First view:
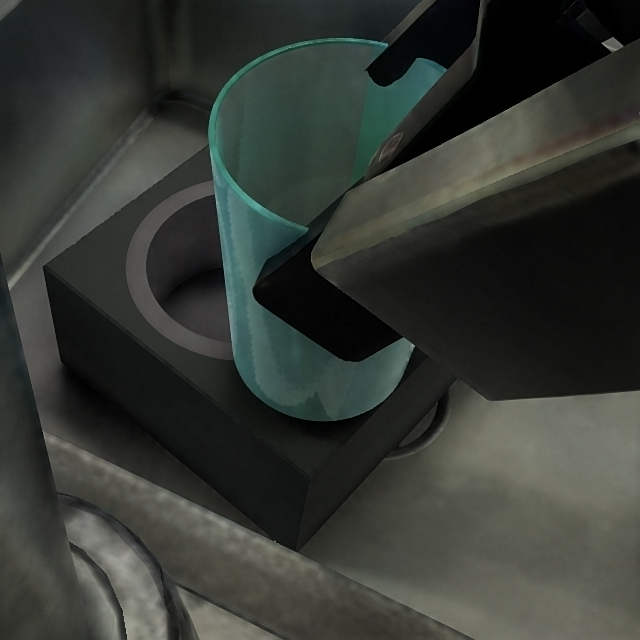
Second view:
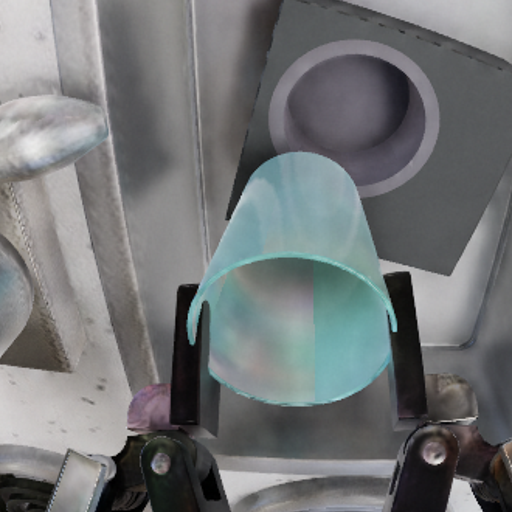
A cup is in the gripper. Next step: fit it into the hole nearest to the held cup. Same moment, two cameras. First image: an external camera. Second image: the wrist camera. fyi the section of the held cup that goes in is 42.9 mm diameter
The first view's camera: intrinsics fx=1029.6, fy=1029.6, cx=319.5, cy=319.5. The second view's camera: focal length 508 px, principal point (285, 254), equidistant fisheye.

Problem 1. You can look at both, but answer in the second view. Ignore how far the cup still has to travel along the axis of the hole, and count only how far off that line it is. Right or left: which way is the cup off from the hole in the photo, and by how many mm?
Left, 19.7 mm
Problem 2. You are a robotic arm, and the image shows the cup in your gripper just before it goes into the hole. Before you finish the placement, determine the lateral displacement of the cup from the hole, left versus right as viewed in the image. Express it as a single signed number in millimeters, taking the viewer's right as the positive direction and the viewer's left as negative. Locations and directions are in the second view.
-19.7 mm
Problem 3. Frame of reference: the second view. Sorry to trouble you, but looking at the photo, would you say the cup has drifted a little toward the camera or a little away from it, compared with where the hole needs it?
away
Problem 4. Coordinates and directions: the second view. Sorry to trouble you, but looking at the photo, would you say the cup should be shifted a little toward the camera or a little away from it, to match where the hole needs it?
toward
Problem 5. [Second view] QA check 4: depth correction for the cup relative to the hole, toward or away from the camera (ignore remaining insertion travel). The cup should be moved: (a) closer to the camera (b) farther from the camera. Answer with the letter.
a
